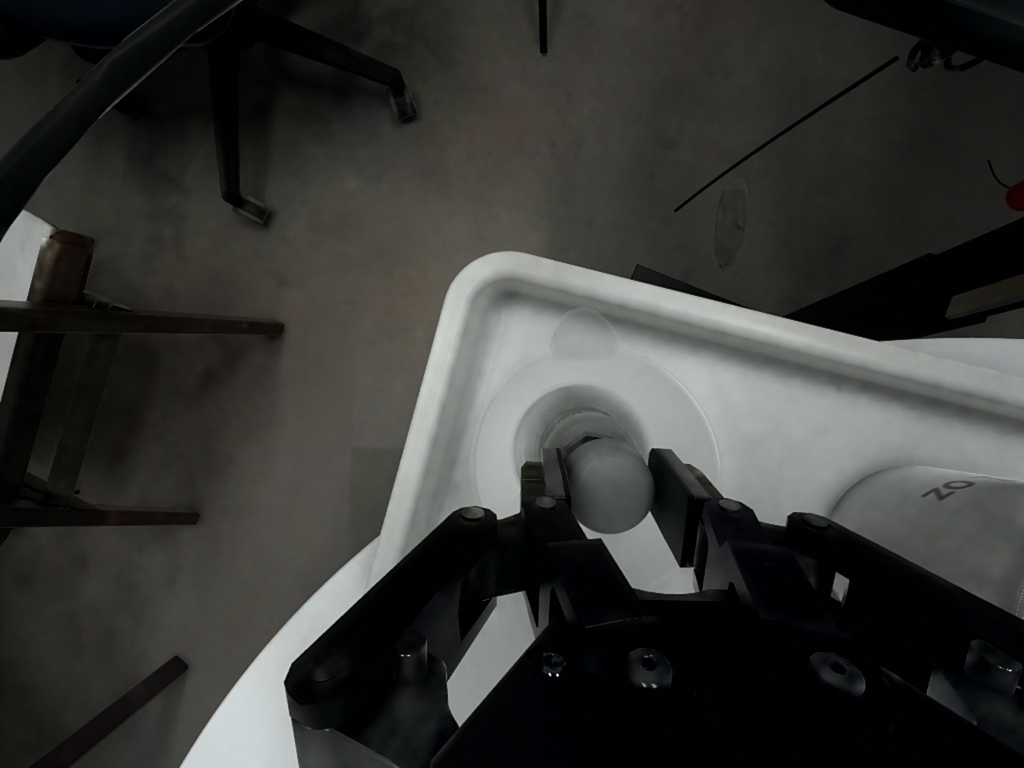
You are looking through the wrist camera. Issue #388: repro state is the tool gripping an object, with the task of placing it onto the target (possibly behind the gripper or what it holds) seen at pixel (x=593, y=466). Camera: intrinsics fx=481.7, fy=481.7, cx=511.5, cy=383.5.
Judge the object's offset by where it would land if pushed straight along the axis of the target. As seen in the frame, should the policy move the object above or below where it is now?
Above
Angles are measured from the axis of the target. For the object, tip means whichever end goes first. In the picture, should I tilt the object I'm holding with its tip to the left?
No
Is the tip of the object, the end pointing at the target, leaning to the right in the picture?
No
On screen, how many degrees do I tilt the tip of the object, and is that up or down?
8°, down
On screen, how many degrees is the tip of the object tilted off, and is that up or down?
8°, up
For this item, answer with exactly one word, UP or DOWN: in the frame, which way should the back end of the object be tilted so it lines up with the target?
UP
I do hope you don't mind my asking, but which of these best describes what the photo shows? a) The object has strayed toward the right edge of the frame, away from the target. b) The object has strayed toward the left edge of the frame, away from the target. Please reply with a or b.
a
